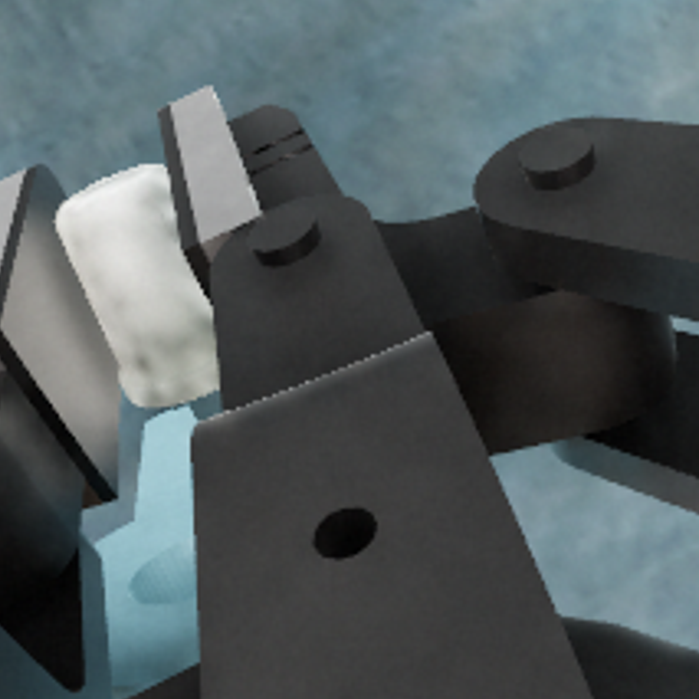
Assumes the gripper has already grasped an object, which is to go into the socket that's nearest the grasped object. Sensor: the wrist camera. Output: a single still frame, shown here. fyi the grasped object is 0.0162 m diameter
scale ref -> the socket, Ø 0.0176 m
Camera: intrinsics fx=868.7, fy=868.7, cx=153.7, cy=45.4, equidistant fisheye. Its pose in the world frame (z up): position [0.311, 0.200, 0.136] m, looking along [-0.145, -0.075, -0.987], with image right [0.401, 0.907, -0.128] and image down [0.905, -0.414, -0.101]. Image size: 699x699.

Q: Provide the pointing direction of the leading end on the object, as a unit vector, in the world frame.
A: [0.98, -0.01, -0.18]
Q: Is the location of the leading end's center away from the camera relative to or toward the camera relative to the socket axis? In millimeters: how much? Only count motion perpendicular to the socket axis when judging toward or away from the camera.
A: 3.1 mm toward
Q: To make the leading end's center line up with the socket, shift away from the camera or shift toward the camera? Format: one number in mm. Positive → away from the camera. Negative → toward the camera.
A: +3.1
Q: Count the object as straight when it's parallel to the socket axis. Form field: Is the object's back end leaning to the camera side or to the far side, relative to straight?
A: The back end leans 10° to the camera side.
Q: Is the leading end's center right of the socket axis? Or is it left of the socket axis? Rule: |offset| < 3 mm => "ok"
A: Right
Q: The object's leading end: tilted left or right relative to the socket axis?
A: Right
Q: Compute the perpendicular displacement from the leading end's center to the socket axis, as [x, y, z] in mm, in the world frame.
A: [0.0, -10.1, -0.8]
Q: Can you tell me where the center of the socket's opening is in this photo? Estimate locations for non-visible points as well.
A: [195, 563]
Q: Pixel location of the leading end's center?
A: [194, 368]
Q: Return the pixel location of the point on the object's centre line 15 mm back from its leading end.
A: [139, 253]
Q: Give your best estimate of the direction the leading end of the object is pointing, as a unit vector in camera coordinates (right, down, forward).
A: [0.41, 0.91, 0.04]
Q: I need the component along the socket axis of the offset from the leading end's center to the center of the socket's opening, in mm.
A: 23.5
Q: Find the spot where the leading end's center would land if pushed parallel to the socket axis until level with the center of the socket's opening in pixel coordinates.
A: [274, 539]
